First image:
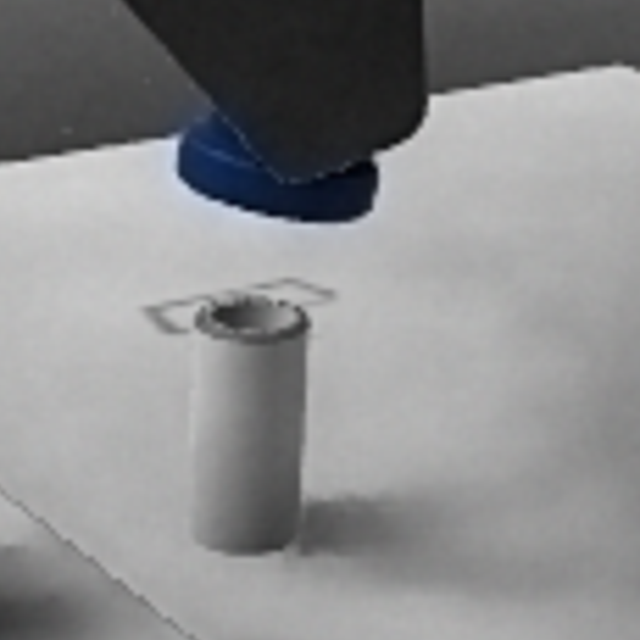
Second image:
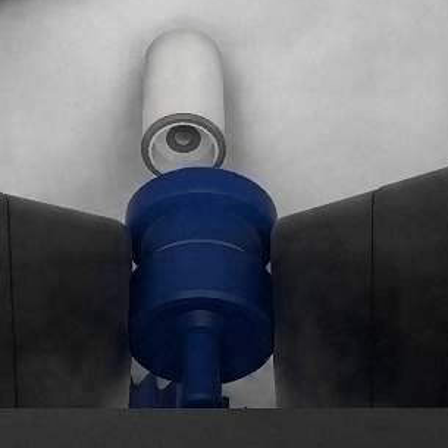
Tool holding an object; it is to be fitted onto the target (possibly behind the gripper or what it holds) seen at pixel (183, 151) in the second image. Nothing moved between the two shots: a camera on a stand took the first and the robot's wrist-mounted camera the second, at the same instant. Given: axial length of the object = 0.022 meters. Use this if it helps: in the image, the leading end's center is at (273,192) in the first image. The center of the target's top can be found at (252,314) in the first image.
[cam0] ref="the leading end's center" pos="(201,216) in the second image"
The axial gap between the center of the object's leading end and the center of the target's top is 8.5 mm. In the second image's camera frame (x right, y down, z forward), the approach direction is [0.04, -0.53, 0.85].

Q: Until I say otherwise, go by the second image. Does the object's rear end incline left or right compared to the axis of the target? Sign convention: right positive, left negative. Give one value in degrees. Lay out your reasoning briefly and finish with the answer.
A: Leading end at (201,216)
20 mm back along its center line: (200,387)
If it were straight, that would be at (203,358)
The difference has a component of 2.5 px left
At about 11.7 px/mm, that's 2.5 / 11.7 = 0.2 mm
Its rear end leans asin(0.2 / 20) = 1° that way, so its leading end points right
=> -1
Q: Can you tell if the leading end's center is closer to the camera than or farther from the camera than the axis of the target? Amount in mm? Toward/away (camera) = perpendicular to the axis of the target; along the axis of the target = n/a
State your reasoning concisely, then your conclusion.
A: The second image: leading end at (201,216), target at (183,151)
The first image: leading end at (273,192), target at (252,314)
Let g be the gap along the axis, d the offset away from the second image's camera, and s the offset to the right in the second image
s ≈ 1.7 mm
In the second image it looks 6.2 mm out along the axis: 0.57 g + 0.82 d - 0.01 s = 6.2
In the first image it looks 8.7 mm out along the axis: 0.94 g + 0.06 d + 0.33 s = 8.7
Solving: g = 8.6 mm, d = 1.6 mm
=> 1.6 mm farther
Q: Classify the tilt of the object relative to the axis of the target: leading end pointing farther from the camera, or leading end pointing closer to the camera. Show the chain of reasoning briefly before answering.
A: If it were straight, the object would be seen about 37° from end-on
It's seen about 47° from end-on
Its rear end leans 47 - 37 = 10° farther from the camera, so its leading end points closer to the camera
=> closer
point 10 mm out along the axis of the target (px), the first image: (255,178)
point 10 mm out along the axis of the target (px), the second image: (183,212)
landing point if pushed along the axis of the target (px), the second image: (200,165)
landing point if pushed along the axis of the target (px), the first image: (270,306)
